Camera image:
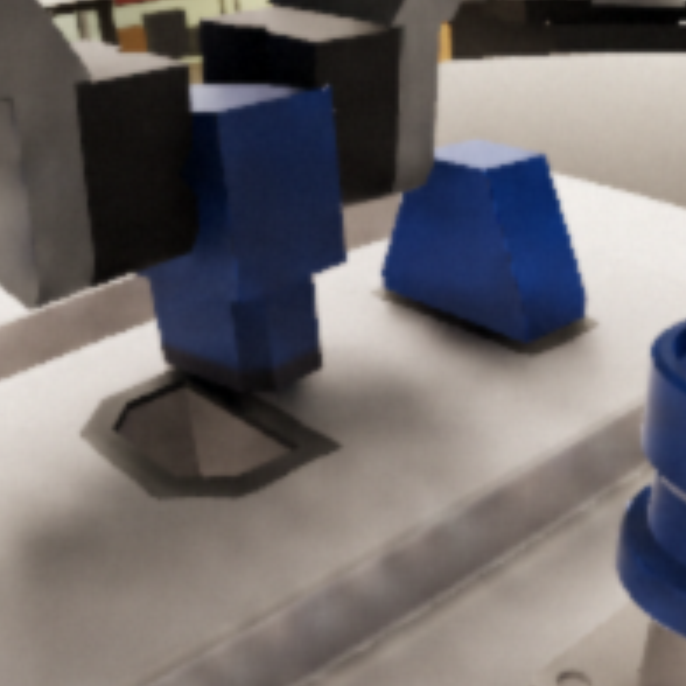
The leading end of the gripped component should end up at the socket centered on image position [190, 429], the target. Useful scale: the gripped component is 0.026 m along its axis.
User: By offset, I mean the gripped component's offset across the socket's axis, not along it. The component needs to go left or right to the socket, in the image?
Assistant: Left
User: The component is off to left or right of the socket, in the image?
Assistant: Right
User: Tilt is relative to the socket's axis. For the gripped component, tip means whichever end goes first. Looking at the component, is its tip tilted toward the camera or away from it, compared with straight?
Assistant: toward
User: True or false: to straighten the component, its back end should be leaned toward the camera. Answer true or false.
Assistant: true
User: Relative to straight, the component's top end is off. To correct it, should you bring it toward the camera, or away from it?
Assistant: toward
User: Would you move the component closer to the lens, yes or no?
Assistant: Yes
